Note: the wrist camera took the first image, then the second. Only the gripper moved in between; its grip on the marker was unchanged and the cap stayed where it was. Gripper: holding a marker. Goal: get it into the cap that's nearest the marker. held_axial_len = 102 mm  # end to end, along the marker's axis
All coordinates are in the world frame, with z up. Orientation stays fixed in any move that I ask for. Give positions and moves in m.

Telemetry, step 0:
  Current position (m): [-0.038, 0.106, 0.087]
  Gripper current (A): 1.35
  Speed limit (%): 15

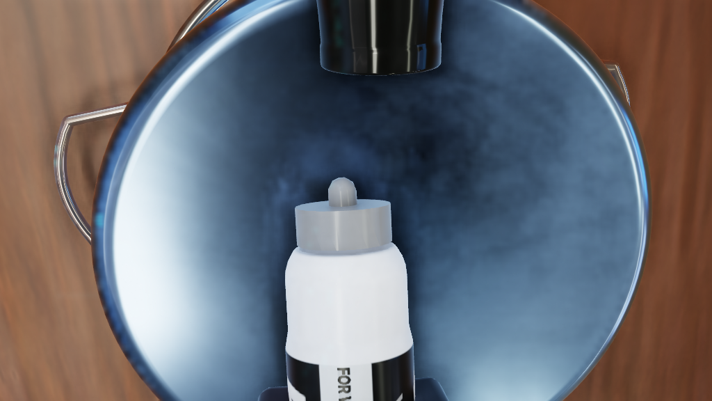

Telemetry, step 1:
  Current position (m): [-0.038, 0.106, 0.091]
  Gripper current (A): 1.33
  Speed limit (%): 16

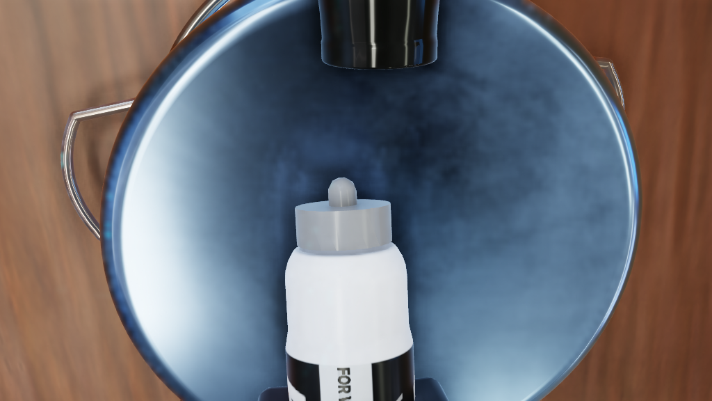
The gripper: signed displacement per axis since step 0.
[0.000, 0.000, 0.004]
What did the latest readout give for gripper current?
1.33 A
